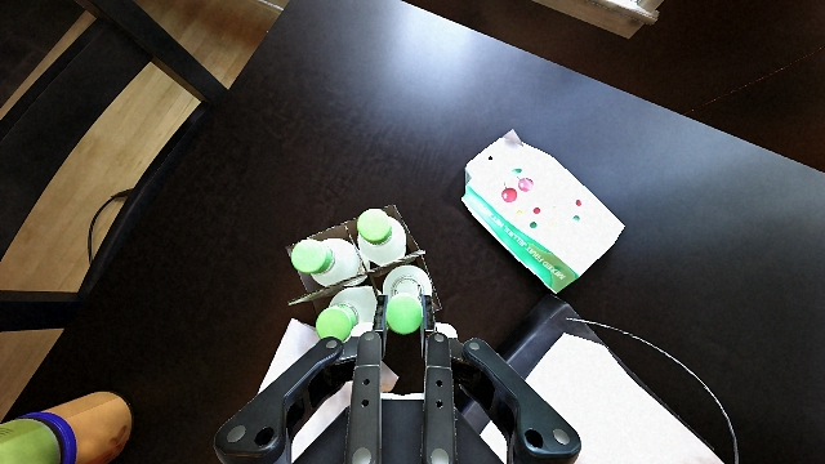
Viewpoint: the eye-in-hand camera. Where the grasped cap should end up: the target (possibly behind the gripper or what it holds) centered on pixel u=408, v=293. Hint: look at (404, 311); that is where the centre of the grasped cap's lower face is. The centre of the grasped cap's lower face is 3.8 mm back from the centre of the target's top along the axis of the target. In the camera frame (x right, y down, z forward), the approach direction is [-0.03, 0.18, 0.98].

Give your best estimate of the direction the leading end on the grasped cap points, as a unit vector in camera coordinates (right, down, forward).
[-0.03, 0.20, 0.98]

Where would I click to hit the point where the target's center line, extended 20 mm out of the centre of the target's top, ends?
(408, 294)

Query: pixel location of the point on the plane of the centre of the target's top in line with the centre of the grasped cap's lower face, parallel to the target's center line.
(404, 310)

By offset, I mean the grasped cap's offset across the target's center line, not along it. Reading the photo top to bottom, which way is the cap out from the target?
Toward the bottom

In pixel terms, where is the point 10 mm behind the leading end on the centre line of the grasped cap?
(404, 312)

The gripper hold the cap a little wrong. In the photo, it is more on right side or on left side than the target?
Left side

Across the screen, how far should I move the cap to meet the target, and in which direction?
3.0 mm to the right

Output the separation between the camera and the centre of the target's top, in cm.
19.6 cm
